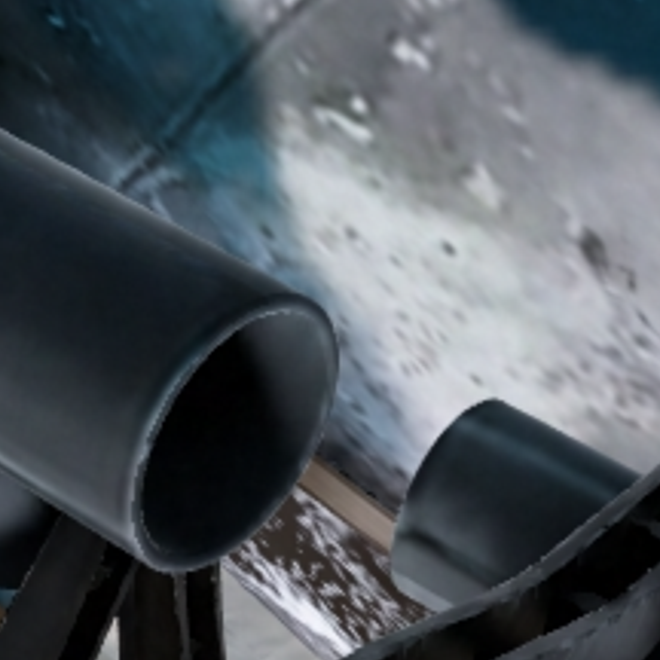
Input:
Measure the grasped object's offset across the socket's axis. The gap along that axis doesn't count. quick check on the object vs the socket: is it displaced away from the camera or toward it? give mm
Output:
away from the camera, 4.7 mm
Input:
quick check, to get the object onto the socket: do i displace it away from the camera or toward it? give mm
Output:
toward the camera, 4.7 mm
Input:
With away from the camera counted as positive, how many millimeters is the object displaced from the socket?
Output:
4.7 mm
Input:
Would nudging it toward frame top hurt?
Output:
Yes
